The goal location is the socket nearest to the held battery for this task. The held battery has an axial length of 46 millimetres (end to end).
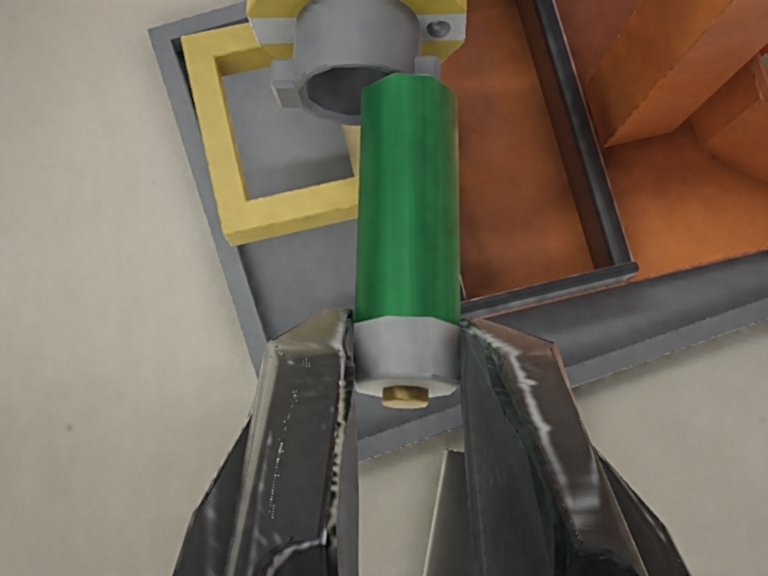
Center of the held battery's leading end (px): (408, 97)
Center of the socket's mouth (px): (355, 97)
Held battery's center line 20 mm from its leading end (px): (407, 221)
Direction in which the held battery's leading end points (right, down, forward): [0.02, -0.95, 0.31]
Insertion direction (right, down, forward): [0.02, -0.97, 0.26]
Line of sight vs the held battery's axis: 58°
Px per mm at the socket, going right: 6.4
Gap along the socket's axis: 0.002 m
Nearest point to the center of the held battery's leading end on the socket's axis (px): (355, 110)
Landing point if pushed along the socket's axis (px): (408, 83)
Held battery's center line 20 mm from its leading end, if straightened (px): (407, 224)
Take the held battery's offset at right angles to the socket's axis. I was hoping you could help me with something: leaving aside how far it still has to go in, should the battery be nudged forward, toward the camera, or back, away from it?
back
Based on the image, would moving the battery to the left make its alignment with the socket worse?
No
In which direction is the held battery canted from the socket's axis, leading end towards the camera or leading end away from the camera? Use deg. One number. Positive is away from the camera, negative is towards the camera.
3
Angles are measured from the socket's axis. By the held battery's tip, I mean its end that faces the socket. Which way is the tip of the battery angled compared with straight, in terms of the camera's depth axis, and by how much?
Away from the camera, 3°
